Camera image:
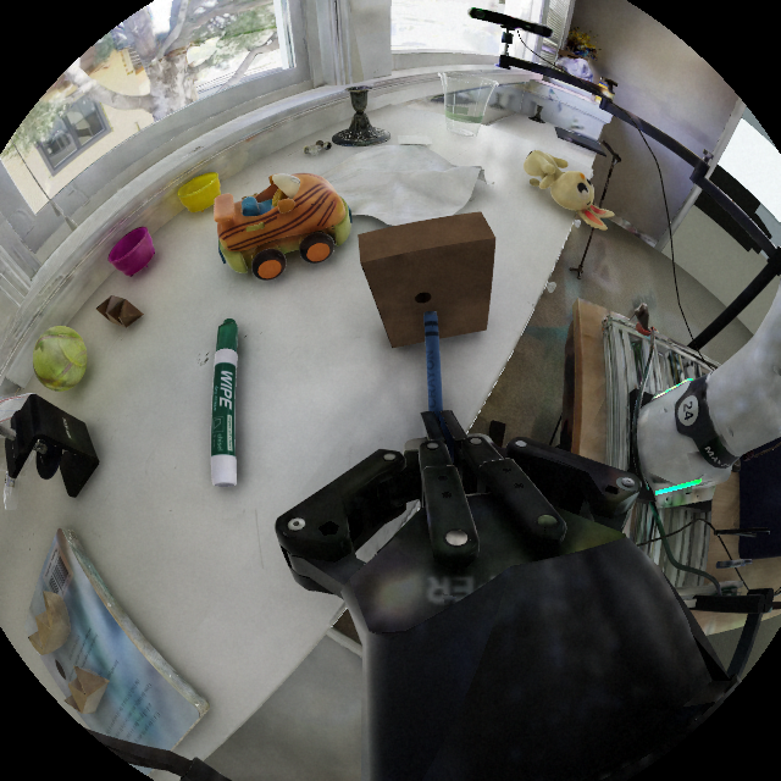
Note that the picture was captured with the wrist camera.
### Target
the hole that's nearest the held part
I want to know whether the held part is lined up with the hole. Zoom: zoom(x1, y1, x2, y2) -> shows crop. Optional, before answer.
zoom(370, 260, 500, 390)
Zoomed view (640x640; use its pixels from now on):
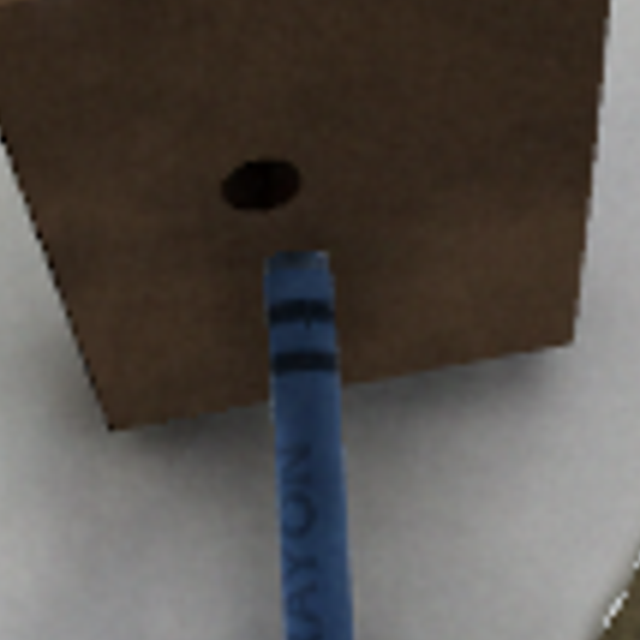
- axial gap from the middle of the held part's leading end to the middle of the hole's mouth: 5.0 mm
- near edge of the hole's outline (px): (255, 160)
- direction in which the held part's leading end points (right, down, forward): [-0.04, -1.00, 0.04]

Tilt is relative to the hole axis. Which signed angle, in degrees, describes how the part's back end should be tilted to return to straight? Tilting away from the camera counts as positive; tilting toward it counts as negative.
-20.9°

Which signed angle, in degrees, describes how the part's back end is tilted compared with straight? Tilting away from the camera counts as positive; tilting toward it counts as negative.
+20.9°
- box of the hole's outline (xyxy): [221, 158, 301, 212]
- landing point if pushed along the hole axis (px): (288, 224)
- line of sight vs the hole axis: 49.9°
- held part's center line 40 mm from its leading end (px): (317, 602)

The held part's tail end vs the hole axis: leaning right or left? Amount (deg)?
left, 9.1°
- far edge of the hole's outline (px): (268, 210)

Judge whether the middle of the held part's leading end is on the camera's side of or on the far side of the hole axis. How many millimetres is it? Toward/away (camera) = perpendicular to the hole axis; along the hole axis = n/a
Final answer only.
far side, 7.9 mm
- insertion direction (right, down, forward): [-0.12, -0.90, 0.42]

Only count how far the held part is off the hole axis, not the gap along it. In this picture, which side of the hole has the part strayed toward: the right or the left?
It has strayed toward the right.

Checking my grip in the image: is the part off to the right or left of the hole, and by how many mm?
Right, 1.9 mm
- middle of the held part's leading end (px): (296, 256)
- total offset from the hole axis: 8.1 mm
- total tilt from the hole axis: 22.7°
